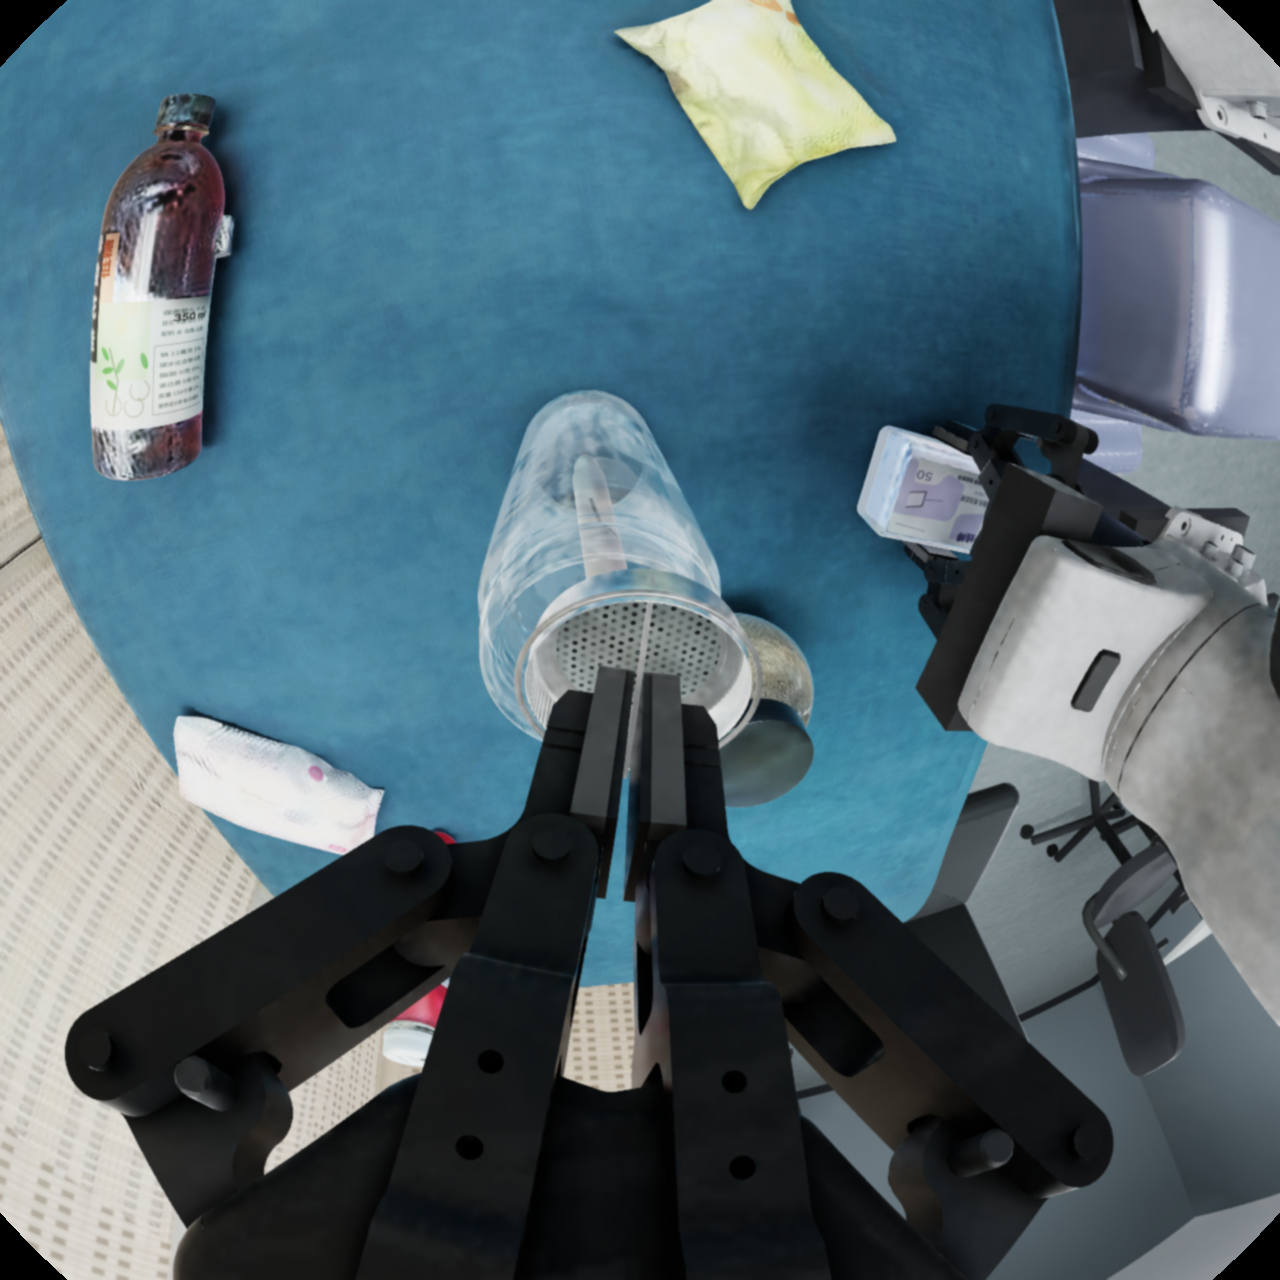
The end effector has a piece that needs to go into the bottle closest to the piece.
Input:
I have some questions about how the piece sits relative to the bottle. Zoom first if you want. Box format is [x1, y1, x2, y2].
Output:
[360, 160, 940, 740]
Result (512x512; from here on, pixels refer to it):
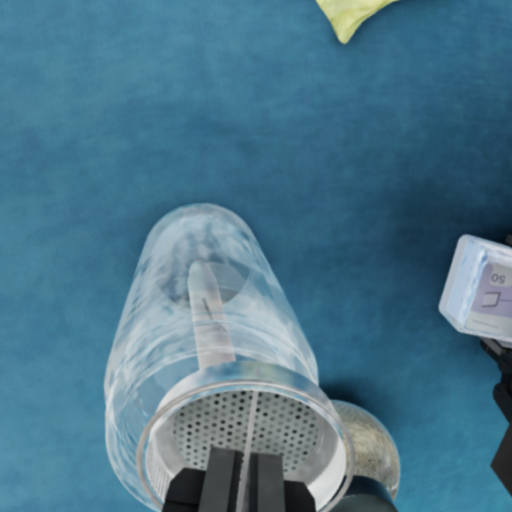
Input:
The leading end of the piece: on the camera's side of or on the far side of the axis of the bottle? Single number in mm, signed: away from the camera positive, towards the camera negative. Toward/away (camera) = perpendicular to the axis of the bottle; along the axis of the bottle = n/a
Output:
-6.1
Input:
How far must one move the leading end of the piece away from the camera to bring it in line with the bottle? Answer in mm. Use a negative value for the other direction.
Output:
+6.1
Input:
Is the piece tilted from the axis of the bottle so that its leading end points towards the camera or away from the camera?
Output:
Towards
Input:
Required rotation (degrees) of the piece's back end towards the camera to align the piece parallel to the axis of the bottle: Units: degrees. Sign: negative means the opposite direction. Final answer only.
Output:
+5
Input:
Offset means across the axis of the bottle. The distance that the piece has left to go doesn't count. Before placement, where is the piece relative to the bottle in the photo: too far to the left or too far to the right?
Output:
It's too far to the right.
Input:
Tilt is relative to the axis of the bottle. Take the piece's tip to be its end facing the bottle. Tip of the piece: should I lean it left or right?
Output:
Left.
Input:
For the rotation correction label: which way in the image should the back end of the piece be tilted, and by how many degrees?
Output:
Right, 6°
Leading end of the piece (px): [245, 433]
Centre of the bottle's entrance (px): [217, 445]
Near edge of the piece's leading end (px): [236, 359]
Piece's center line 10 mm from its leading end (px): [245, 461]
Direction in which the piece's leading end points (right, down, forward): [-0.01, -0.63, 0.77]
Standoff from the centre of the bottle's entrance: 5.1 mm
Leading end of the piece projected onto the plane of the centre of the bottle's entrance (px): [243, 422]
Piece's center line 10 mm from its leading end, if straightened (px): [250, 457]
